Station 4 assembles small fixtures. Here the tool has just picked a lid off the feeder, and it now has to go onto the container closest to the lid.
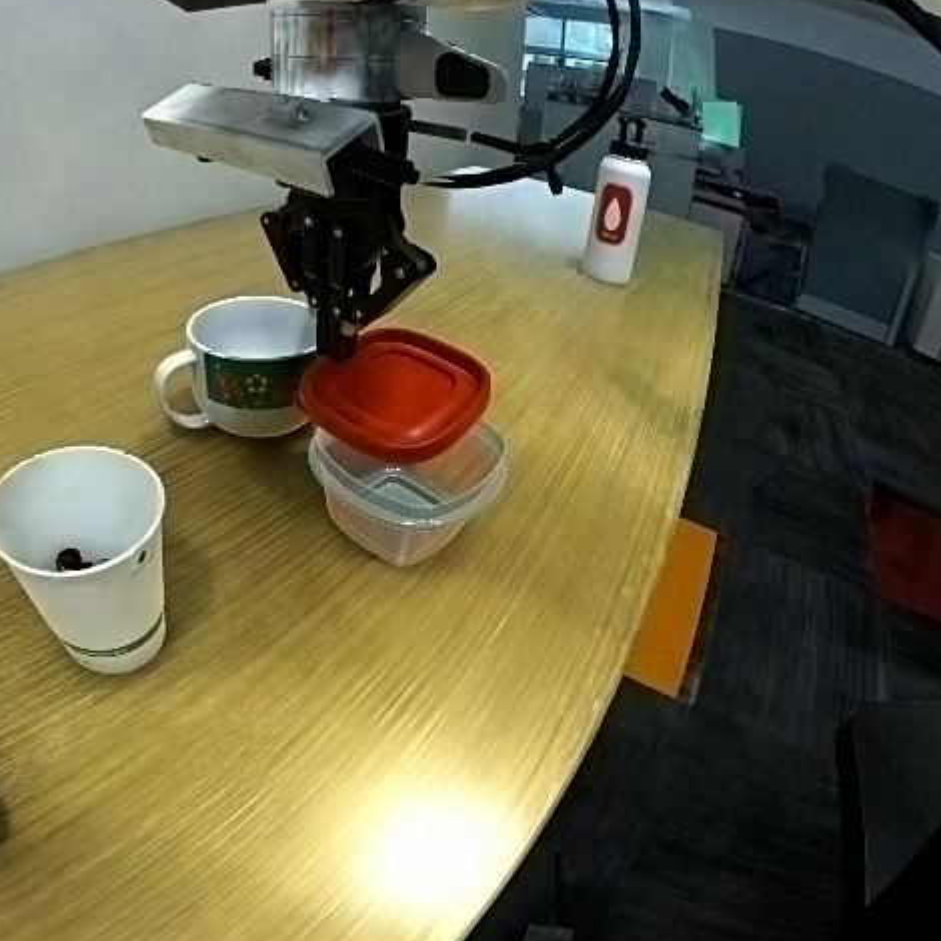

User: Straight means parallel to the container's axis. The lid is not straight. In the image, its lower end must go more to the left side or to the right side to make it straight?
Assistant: left

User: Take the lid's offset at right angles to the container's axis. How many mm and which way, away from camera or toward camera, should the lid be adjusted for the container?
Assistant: 30.3 mm toward the camera.

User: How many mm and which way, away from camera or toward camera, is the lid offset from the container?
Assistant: 30.3 mm away from the camera.

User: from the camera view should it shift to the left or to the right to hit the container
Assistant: to the right

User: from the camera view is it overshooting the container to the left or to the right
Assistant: to the left

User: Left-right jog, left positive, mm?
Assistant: -17.7 mm

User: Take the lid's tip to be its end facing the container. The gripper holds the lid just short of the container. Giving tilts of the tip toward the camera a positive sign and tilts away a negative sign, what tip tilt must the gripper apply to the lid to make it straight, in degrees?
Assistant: +8°

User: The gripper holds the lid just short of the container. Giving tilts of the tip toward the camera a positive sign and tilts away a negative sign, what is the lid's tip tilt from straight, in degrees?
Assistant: -8°
